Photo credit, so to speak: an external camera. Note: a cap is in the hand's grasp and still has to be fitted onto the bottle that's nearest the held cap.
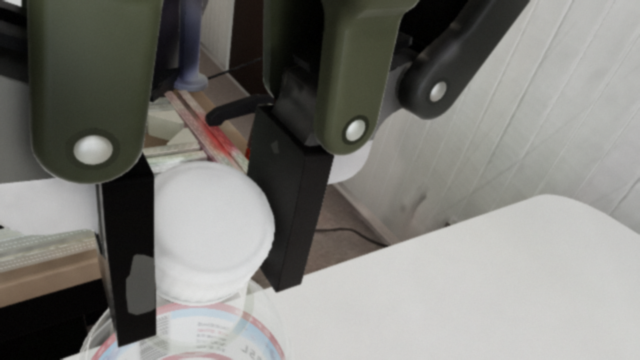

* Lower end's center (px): [198, 243]
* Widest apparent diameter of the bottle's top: 122 px
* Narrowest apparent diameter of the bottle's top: 95 px
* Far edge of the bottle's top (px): [199, 257]
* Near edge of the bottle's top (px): [193, 353]
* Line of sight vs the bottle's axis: 38°
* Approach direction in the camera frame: [-0.21, 0.81, 0.54]
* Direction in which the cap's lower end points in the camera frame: [-0.41, 0.50, 0.76]
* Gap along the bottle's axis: 21 mm
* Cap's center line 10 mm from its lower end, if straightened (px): [200, 209]
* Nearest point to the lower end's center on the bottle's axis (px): [200, 241]

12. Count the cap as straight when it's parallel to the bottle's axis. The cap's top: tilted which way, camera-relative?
Toward the camera.

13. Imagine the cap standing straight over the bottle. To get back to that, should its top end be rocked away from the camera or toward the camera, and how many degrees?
Away from the camera, 23 degrees.

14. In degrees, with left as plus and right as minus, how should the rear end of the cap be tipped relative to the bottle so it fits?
+8°

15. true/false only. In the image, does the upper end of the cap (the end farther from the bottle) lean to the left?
false

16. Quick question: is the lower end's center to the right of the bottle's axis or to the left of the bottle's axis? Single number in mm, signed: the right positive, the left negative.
0
